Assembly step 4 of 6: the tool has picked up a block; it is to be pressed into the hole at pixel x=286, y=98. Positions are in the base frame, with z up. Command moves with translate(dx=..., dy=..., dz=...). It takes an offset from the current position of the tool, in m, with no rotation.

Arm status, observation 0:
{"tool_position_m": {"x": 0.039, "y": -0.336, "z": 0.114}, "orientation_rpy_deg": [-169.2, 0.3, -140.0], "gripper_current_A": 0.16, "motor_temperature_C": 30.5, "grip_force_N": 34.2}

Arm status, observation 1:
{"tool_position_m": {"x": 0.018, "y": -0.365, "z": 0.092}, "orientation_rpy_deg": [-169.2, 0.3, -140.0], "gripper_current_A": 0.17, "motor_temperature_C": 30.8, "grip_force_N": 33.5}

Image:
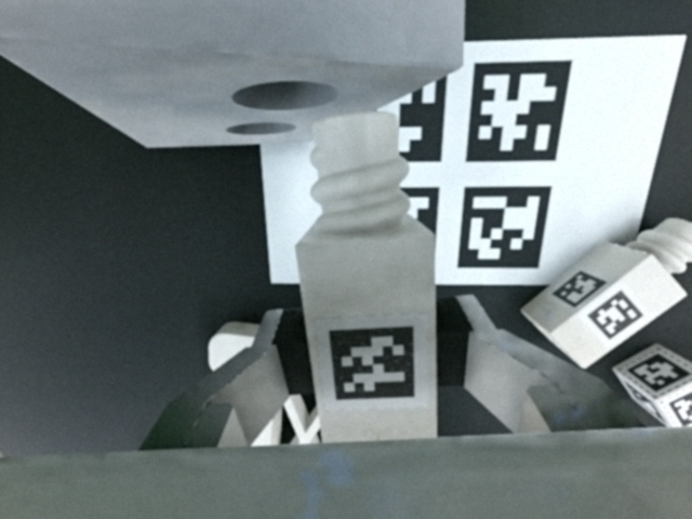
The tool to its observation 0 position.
translate(dx=0.021, dy=0.029, dz=0.022)
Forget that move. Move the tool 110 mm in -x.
translate(dx=-0.110, dy=0.000, dz=0.000)
